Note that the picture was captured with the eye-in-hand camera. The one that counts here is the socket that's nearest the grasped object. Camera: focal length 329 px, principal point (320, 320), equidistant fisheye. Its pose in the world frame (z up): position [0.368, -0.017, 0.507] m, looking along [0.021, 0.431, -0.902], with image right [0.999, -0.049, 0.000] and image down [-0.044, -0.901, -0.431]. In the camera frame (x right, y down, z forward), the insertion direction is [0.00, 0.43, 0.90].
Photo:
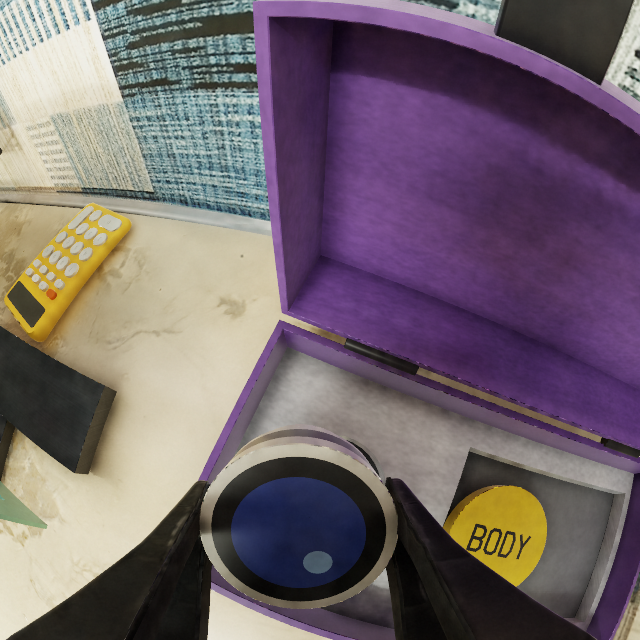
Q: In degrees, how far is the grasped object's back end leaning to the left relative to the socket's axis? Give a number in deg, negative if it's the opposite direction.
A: -2.2

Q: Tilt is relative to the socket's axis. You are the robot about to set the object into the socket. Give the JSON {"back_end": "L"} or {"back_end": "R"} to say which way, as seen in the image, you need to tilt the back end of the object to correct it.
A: {"back_end": "L"}

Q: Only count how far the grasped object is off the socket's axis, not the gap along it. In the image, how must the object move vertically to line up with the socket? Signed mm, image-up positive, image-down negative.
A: -5.3 mm

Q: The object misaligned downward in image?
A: No

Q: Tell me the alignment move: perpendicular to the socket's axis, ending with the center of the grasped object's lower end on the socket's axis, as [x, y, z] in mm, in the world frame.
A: [11.3, -5.8, 0.0]

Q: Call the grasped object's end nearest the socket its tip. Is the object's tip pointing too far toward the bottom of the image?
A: No

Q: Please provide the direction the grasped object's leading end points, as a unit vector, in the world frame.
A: [-0.03, 0.29, -0.96]

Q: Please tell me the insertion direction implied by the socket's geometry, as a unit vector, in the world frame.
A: [0.00, 0.00, -1.00]

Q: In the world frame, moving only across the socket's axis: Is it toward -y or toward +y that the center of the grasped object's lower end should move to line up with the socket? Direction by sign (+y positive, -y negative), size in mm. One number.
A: -5.8
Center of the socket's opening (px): (328, 490)
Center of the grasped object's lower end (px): (300, 483)
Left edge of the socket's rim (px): (269, 489)
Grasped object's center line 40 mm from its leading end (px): (298, 527)
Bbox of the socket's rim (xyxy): [269, 434, 386, 545]
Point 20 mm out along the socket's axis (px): (329, 493)

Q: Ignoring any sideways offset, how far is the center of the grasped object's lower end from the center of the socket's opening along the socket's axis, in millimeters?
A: Can't tell exactly when looking along the axis: roughly 22 to 40 mm. A look from the side would help.
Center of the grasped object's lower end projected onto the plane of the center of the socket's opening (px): (304, 479)
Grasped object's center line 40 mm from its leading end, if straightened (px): (292, 489)
